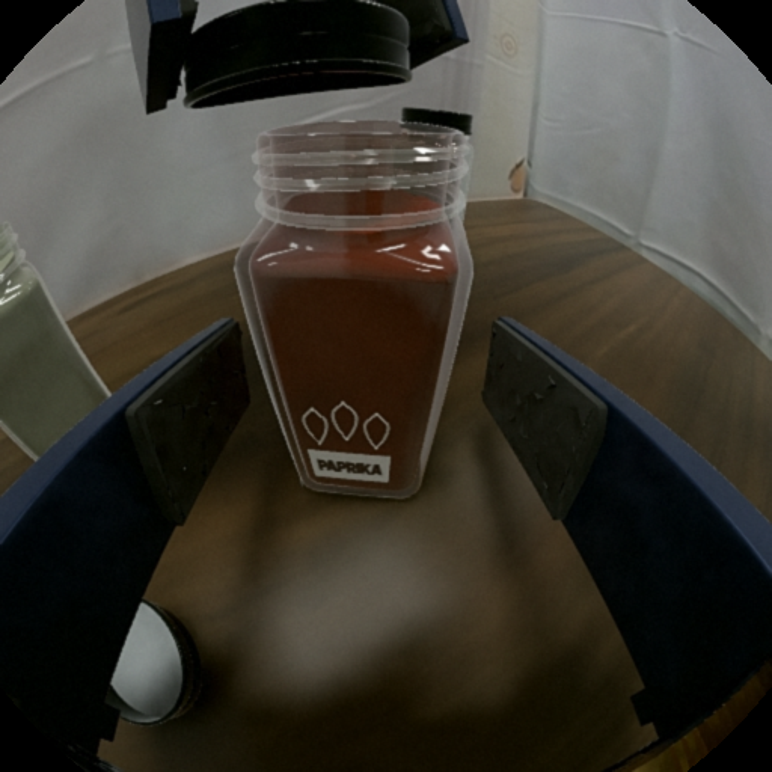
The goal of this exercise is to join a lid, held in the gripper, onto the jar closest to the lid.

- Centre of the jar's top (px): [361, 124]
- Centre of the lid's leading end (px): [297, 87]
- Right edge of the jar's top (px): [461, 130]
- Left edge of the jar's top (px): [256, 133]
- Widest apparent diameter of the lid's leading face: 230 px
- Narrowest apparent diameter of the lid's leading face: 24 px
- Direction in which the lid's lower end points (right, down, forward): [0.00, 0.69, 0.72]
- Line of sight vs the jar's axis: 86 deg
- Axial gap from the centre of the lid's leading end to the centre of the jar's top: 8.0 mm
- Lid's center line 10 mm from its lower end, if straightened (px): [296, 39]
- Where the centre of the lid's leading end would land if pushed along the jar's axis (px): [299, 125]
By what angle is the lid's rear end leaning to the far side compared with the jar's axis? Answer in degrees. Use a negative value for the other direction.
2
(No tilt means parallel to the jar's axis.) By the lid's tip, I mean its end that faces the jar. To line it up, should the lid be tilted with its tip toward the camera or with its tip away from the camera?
Tilt it 2° with its tip away from the camera.
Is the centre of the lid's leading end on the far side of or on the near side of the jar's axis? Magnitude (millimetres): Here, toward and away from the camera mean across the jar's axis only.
Hard to tell from this view: probably between 0.0 mm and 10.0 mm to the far side. I'd look again from closer, or from another side.
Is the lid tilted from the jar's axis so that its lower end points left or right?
Right
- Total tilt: 3 deg
